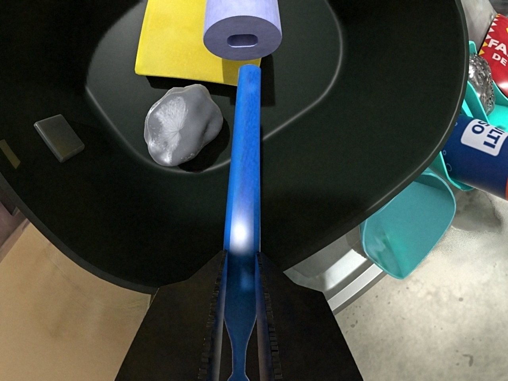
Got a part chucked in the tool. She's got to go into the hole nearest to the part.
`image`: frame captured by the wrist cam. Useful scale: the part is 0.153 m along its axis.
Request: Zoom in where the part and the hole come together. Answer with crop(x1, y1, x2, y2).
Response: crop(170, 10, 310, 150)
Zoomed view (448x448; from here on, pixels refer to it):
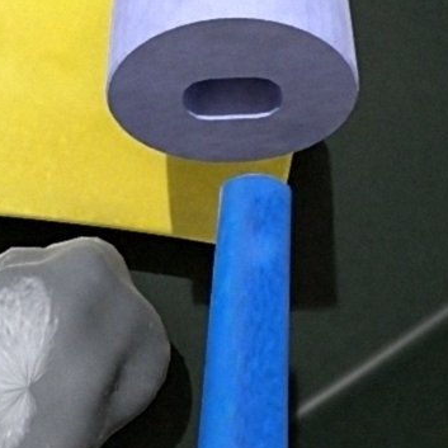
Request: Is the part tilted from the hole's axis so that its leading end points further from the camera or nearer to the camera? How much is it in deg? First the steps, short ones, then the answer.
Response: If it were straight, the part would be seen about 58° from end-on
It's seen about 55° from end-on
Its tail end leans 58 - 55 = 3° nearer to the camera, so its leading end points further from the camera
=> further, 3°
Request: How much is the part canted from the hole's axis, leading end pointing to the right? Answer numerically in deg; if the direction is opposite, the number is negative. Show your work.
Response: Leading end at [256, 181]
30 mm back along its center line: [246, 396]
If it were straight, that would be at [264, 401]
The difference has a component of 18.2 px to the left
At about 8.66 px/mm, that's 18.2 / 8.66 = 2.1 mm
Its tail end leans asin(2.1 / 30) = 4° that way, so its leading end points to the right
=> 4
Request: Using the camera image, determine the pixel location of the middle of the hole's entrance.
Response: [232, 98]
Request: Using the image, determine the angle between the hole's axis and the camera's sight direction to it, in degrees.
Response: 52°
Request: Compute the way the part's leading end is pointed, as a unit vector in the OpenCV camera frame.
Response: [0.03, -0.99, 0.10]
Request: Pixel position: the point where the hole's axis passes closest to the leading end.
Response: [234, 180]
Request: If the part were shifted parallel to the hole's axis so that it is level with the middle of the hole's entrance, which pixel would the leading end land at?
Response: [252, 100]
